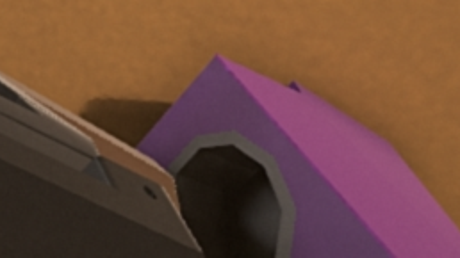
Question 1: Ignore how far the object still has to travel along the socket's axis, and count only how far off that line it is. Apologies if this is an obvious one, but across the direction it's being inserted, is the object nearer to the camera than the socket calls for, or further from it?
further
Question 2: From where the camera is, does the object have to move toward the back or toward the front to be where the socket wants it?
front
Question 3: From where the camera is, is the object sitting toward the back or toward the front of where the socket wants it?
back
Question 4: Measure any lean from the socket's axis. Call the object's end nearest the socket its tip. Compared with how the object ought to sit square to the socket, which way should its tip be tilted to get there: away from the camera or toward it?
Away from the camera
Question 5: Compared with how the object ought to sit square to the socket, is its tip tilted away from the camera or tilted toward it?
Toward it
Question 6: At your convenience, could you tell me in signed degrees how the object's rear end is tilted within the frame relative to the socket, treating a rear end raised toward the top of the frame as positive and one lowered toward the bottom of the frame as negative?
+7.4°
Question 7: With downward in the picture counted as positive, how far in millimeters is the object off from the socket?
+10.0 mm
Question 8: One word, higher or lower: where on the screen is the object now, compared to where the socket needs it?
lower
